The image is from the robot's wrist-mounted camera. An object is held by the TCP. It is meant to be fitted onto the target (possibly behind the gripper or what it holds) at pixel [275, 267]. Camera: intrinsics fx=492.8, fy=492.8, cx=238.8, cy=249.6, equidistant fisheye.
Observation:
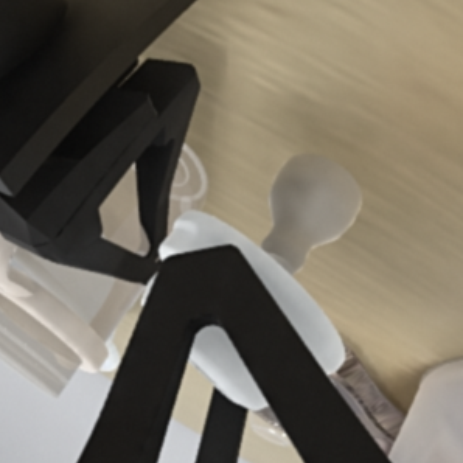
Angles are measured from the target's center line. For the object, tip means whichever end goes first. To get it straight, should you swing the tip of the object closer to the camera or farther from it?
farther

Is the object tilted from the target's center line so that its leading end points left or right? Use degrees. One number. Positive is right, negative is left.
13

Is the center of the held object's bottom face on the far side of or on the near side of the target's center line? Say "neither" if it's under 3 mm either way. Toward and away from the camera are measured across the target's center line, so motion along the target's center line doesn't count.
neither

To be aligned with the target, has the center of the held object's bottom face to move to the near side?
No

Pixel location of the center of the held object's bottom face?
[261, 289]

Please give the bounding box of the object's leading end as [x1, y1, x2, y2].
[183, 208, 346, 362]

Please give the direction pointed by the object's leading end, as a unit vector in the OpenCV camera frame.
[0.68, -0.69, 0.26]

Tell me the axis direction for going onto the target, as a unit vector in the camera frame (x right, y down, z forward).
[0.47, -0.74, 0.48]

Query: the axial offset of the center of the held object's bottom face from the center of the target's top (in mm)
8.3 mm

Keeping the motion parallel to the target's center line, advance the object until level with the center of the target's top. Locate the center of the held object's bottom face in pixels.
[276, 263]
